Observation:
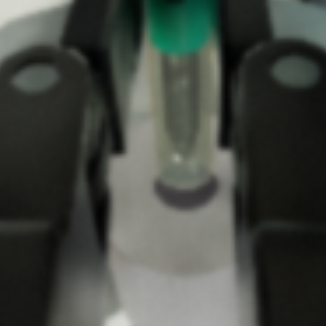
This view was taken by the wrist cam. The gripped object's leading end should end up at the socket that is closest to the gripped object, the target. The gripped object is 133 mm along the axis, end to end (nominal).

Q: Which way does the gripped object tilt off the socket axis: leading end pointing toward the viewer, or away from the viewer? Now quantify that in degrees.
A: 5° toward
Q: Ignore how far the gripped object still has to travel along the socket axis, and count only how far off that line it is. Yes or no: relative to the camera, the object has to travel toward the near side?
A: No
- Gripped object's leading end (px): [184, 181]
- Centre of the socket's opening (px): [186, 185]
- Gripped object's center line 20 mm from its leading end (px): [182, 123]
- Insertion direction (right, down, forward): [0.09, 0.73, 0.68]
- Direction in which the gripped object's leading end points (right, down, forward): [0.06, 0.79, 0.62]
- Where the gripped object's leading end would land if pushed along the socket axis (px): [185, 192]
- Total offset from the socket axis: 2.0 mm
